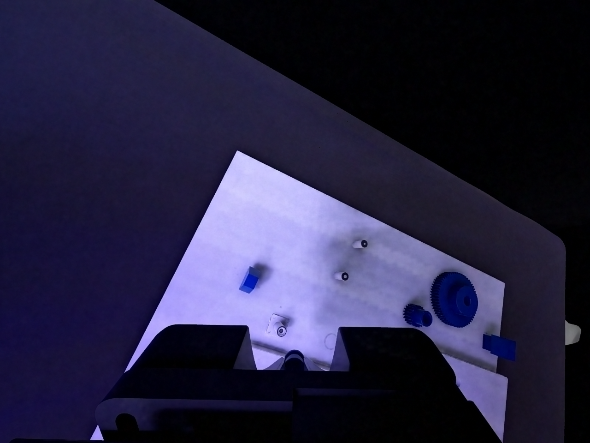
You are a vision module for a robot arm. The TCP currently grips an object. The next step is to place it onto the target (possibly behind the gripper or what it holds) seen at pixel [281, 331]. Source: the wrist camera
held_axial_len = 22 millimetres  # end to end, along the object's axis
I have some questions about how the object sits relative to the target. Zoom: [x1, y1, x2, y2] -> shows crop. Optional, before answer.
[220, 300, 320, 400]
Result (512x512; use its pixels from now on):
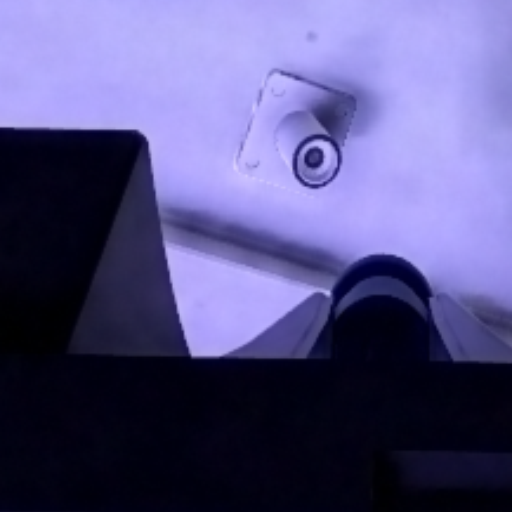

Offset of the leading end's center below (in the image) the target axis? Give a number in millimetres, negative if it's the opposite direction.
8

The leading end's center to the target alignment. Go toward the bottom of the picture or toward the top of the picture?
Up

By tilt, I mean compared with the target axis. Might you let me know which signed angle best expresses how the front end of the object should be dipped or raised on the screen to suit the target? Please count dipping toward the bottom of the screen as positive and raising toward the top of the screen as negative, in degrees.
-4°

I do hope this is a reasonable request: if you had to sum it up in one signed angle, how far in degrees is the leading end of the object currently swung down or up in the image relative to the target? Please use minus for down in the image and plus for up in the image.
-4°

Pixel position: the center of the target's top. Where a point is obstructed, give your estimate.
(317, 161)

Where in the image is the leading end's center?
(382, 312)

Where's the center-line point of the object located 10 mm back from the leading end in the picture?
(382, 343)

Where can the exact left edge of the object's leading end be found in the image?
(327, 314)

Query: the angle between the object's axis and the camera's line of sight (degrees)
19

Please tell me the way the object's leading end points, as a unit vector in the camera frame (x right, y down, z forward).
[-0.01, 0.24, 0.97]

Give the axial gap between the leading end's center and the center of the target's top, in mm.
37

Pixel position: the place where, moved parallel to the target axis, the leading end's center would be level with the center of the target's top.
(317, 214)
